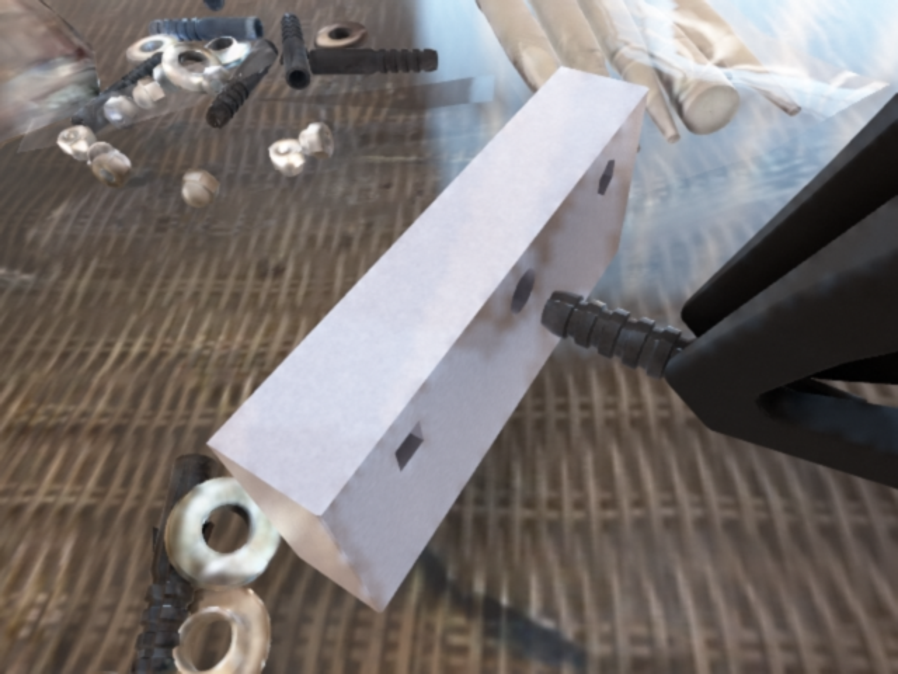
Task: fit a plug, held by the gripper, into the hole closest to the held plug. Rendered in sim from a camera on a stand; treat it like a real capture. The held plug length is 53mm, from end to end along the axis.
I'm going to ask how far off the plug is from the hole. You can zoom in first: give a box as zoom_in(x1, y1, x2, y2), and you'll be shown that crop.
zoom_in(460, 180, 740, 460)
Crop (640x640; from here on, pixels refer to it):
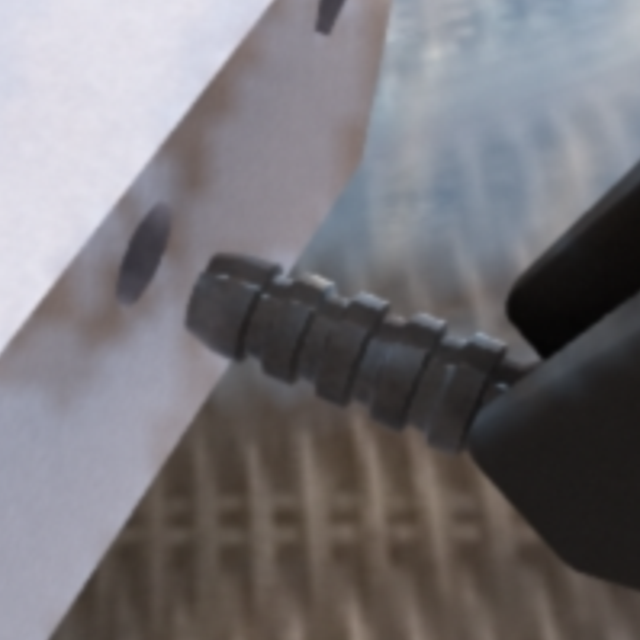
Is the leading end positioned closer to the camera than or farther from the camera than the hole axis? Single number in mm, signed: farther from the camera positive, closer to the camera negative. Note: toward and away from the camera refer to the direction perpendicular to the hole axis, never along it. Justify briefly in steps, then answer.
Leading end at (201, 291), hole at (144, 254)
Gap along the axis ≈ 7.2 mm
Pushed straight in, it lands at (124, 260)
Its miss has a component of 16.2 px closer to the camera
Scale that way ≈ 3.64 px/mm
Offset = 16.2 / 3.64 = 4.5 mm
Answer: -4.5
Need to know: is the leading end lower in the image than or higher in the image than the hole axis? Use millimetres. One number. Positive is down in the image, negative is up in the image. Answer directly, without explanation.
1.1
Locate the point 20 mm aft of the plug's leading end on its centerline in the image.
(435, 383)
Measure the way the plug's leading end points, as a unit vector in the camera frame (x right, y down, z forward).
[-0.84, -0.38, 0.39]
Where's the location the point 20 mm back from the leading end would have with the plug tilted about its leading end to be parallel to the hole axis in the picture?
(434, 385)
